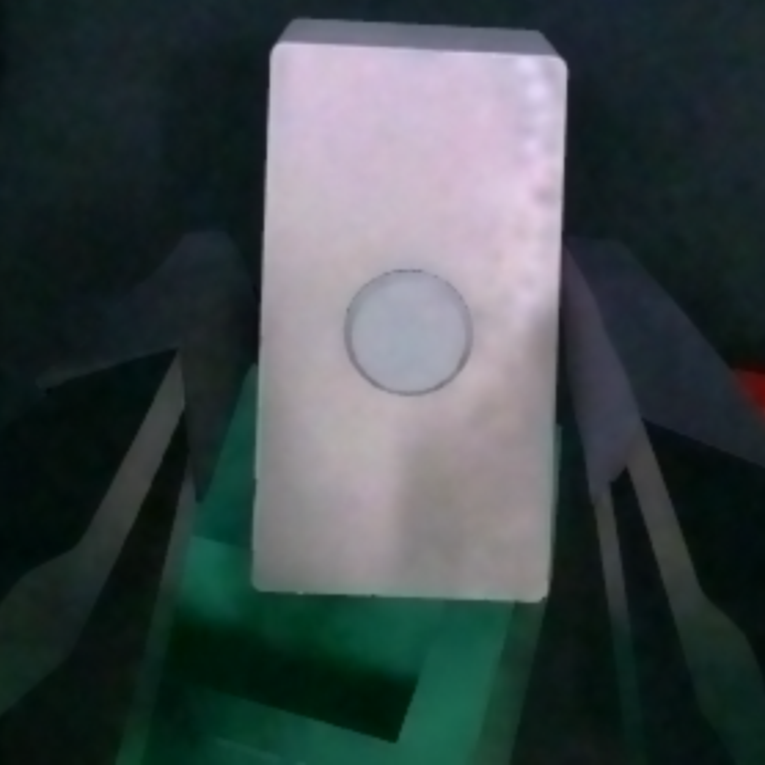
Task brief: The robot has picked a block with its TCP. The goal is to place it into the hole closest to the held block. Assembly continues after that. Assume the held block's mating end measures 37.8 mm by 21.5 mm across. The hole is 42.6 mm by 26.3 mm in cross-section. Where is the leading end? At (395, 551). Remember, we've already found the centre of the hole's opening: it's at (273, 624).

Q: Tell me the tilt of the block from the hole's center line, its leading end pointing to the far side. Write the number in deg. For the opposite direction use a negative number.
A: -4
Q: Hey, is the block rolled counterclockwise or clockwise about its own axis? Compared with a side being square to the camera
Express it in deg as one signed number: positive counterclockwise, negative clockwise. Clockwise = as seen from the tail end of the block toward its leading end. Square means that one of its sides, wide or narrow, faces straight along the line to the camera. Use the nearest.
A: 2
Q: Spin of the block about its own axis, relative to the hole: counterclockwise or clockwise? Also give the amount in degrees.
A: 16° counterclockwise
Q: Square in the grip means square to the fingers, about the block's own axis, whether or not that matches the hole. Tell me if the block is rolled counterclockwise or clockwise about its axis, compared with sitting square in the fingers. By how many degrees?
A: 2° counterclockwise
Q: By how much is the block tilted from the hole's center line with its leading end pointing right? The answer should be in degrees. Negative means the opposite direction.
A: -1
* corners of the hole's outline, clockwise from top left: (176, 531), (447, 599), (396, 743), (86, 652)
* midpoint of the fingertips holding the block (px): (410, 255)
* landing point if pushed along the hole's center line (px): (392, 625)
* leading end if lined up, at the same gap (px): (274, 550)
